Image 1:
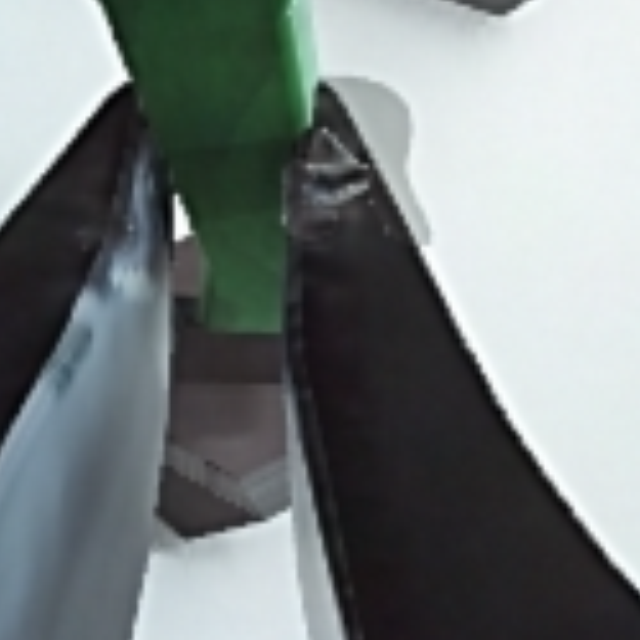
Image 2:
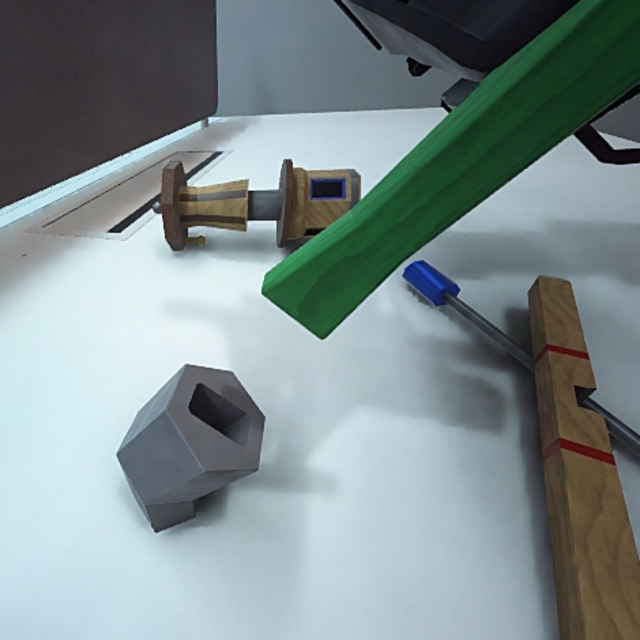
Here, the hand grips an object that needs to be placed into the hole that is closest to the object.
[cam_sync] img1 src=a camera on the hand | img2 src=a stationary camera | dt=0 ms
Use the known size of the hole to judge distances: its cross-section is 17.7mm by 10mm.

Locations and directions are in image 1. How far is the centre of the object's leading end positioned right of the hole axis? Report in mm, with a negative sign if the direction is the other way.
7.6
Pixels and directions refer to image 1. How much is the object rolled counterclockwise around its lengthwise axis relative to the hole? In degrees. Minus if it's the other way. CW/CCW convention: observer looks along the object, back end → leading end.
-1
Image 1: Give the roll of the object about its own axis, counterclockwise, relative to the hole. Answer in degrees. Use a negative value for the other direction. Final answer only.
-1
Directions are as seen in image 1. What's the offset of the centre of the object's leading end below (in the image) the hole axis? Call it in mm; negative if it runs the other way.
3.5
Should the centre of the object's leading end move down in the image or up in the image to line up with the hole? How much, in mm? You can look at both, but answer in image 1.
Up, 3.5 mm
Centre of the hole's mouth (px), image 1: [241, 339]
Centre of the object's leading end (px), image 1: [289, 292]
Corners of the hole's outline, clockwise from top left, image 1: [161, 293], [324, 297], [324, 385], [157, 381]
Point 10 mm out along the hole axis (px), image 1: [232, 316]
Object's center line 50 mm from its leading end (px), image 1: [230, 79]
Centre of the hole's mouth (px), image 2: [220, 413]
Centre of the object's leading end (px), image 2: [291, 308]
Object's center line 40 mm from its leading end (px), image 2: [539, 94]
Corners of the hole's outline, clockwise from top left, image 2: [198, 380], [251, 416], [245, 449], [186, 410]
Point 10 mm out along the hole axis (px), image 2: [245, 396]
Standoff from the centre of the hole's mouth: 33.0 mm
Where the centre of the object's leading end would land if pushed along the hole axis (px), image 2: [201, 386]
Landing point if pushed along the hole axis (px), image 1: [311, 374]
